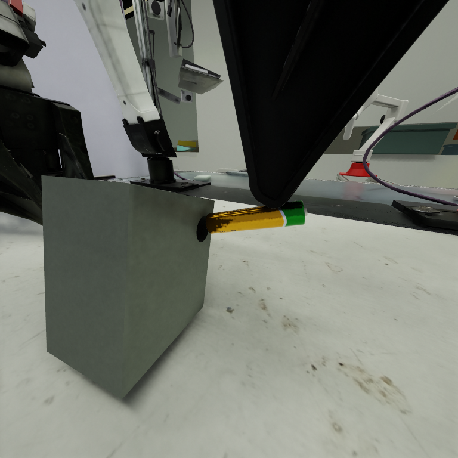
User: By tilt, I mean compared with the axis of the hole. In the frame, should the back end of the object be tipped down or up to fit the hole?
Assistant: down
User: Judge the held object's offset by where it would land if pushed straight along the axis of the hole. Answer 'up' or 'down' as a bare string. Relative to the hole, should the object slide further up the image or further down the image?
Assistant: down
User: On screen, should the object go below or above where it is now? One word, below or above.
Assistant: below
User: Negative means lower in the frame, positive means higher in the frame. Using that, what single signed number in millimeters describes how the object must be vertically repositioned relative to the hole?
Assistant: -3 mm
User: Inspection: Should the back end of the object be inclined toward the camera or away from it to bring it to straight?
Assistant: The back end should be inclined 4° away from the camera.
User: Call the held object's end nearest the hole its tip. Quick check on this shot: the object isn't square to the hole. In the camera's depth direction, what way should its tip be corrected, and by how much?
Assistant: Toward the camera, 4°
